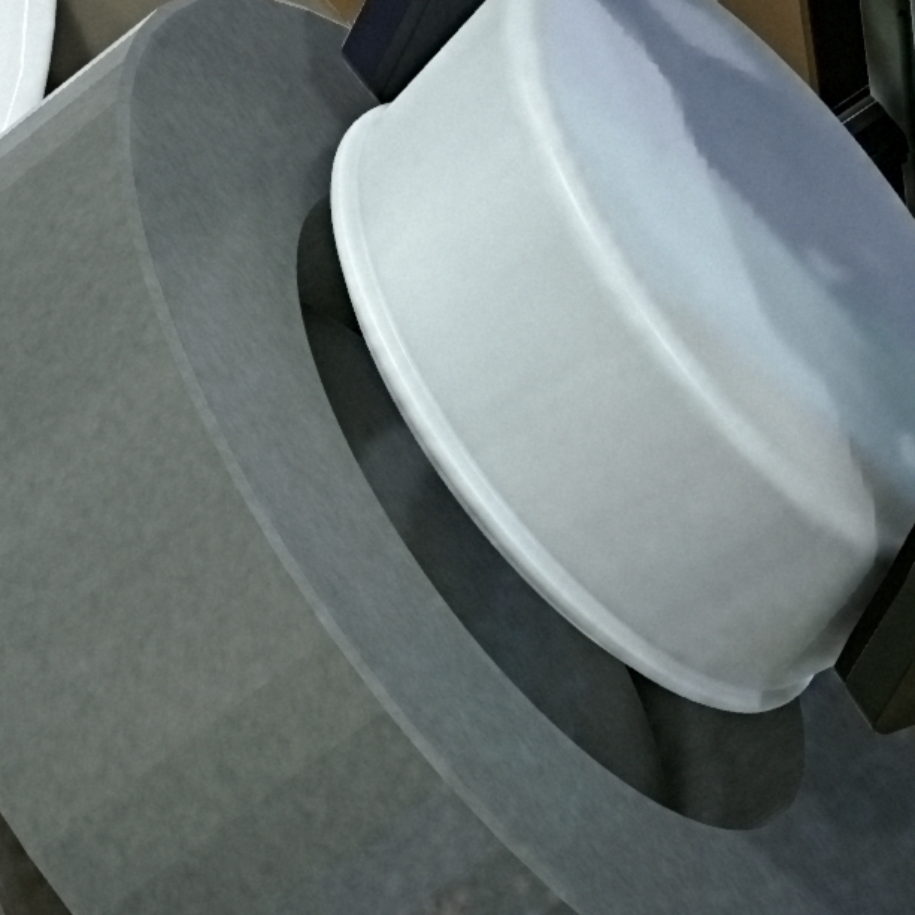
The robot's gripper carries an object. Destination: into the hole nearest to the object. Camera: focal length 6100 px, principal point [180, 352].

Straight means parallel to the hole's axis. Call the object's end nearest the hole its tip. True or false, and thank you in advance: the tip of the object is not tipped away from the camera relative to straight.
False

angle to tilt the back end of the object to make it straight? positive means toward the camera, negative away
-2°

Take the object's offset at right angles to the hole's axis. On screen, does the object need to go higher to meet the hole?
No

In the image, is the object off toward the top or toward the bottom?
Top

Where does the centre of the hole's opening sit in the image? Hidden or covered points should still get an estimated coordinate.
[556, 502]

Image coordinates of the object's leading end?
[560, 418]

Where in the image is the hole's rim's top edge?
[329, 192]

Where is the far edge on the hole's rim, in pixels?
[662, 422]

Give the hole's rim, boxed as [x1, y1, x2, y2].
[296, 186, 803, 830]

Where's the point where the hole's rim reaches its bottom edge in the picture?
[784, 813]

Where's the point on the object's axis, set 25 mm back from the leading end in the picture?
[759, 272]

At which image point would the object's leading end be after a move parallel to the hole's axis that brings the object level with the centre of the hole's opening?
[521, 447]

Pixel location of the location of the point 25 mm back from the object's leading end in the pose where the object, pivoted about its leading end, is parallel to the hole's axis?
[762, 270]
